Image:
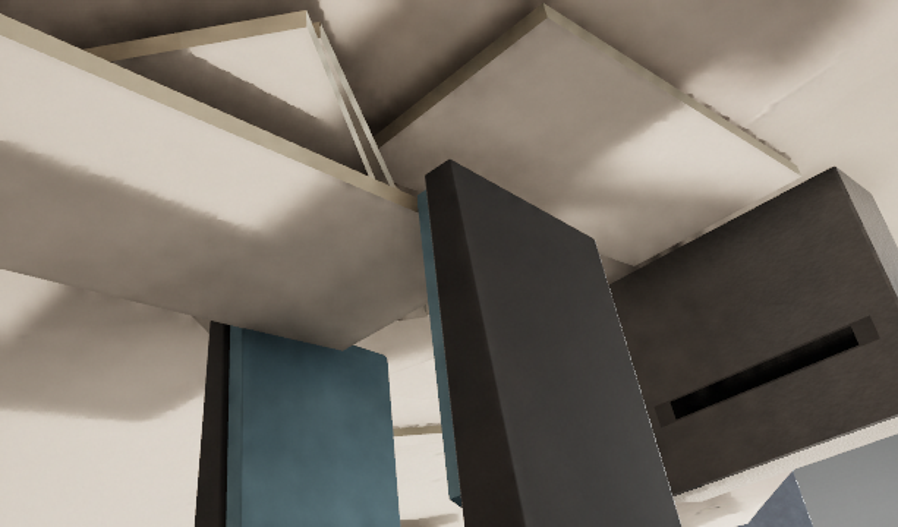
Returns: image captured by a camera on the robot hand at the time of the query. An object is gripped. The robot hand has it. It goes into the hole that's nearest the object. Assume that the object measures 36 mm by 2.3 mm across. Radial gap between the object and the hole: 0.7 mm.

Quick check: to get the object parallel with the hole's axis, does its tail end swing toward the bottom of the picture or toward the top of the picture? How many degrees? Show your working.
Leading end at [420, 299]
50 mm back along its center line: [102, 195]
If it were straight, that would be at [98, 231]
The difference has a component of 36.1 px toward the top of the picture
At about 9.27 px/mm, that's 36.1 / 9.27 = 3.9 mm
Its tail end leans asin(3.9 / 50) = 4° that way, so its leading end points toward the bottom of the picture
Final answer: Down, 4°

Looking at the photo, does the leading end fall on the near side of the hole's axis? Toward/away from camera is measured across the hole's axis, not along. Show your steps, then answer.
Leading end at [420, 299], hole at [758, 375]
Gap along the axis ≈ 66.6 mm
Pushed straight in, it lands at [647, 347]
Its miss has a component of 113.8 px to the far side
Scale that way ≈ 4.77 px/mm
Offset = 113.8 / 4.77 = 23.9 mm
Final answer: No

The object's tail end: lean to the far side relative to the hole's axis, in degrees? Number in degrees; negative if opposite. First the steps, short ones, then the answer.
Leading end at [420, 299]
50 mm back along its center line: [102, 195]
If it were straight, that would be at [98, 231]
The difference has a component of 5.5 px to the far side
At about 4.31 px/mm, that's 5.5 / 4.31 = 1.3 mm
Its tail end leans asin(1.3 / 50) = 1° that way, so its leading end points to the near side
Final answer: 1

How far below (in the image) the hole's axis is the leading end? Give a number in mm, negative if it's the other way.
-0.8

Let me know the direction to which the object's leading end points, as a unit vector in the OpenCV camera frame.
[0.65, 0.25, 0.71]

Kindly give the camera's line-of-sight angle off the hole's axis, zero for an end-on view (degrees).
24°

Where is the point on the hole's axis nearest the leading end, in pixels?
[546, 332]

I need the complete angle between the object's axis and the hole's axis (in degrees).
5°
